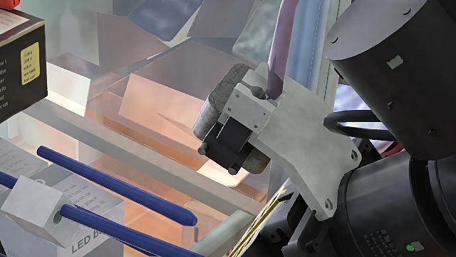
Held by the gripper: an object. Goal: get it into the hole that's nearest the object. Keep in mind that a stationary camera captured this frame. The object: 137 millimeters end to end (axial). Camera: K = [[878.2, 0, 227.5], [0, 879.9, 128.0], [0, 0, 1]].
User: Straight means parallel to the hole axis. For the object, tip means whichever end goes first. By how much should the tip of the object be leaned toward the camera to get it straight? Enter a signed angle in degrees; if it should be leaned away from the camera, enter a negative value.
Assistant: -4°

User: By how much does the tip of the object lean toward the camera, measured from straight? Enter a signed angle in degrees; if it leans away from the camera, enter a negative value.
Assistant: 4°

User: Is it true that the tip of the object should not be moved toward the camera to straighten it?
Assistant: Yes

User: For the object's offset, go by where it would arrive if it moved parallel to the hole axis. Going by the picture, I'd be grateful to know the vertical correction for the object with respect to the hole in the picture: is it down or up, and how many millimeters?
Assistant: Down, 5.3 mm
